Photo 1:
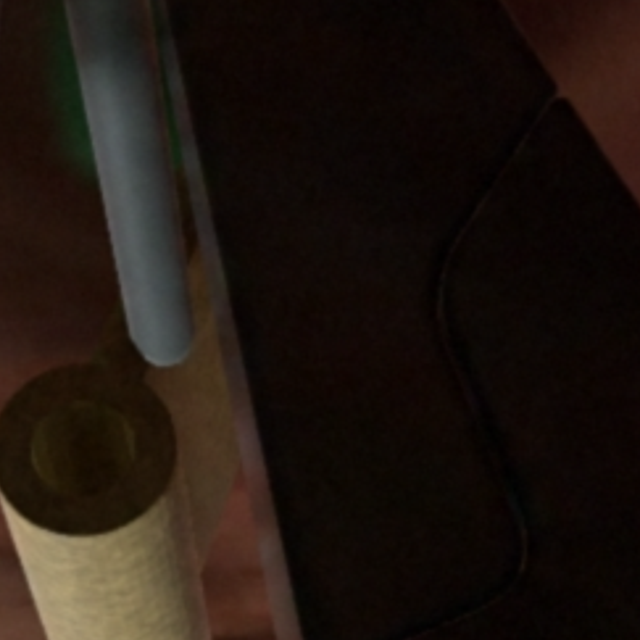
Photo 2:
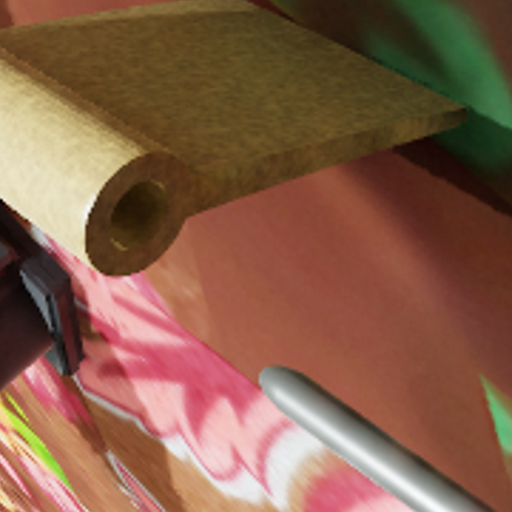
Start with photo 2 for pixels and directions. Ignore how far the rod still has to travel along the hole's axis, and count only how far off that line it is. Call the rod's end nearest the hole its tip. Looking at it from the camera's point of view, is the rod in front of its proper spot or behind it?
behind

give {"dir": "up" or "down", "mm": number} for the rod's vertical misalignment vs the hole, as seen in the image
{"dir": "down", "mm": 5.8}

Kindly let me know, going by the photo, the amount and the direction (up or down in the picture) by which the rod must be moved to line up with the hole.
Up, 5.8 mm

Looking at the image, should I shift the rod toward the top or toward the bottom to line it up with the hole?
Shift it toward the top of the image.
